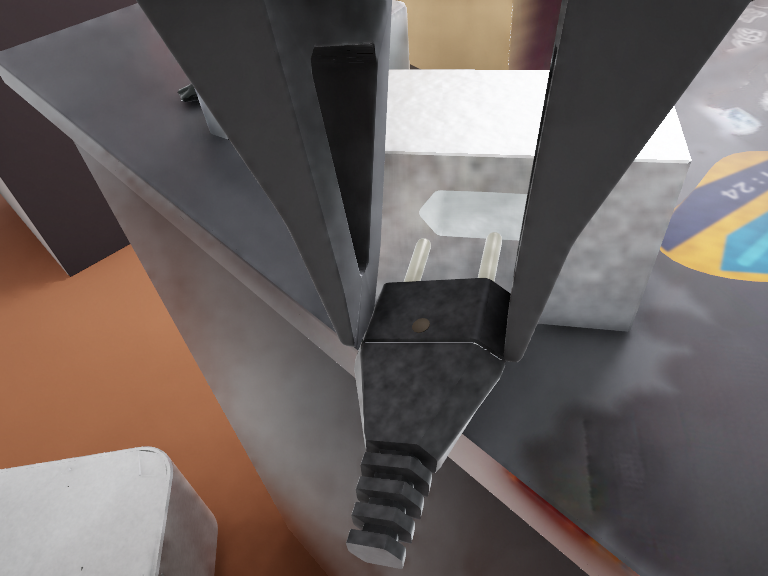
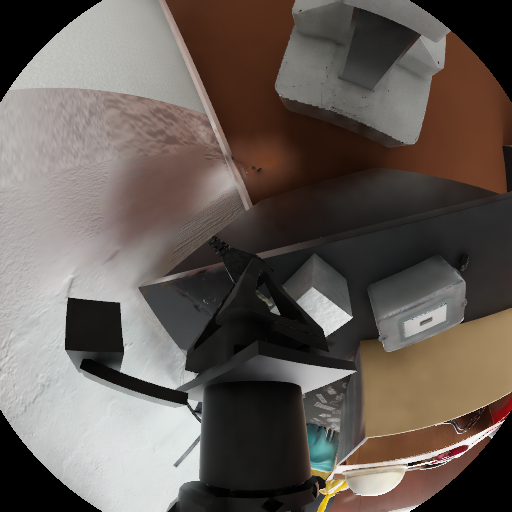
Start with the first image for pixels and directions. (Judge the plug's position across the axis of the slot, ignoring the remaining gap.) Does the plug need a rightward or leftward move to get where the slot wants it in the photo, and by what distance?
Rightward, 6.1 mm

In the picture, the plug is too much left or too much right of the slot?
Too much left

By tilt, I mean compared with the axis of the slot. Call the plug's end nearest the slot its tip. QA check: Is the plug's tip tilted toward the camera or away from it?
The tip is tilted 2° toward the camera.

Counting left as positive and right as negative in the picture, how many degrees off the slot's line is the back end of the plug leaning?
4°

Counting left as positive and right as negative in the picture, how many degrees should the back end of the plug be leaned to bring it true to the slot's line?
-4°

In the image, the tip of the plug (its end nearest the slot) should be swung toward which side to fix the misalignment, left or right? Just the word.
left

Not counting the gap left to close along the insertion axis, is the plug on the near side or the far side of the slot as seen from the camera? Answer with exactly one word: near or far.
far

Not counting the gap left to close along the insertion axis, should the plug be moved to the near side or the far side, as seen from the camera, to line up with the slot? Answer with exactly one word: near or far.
near
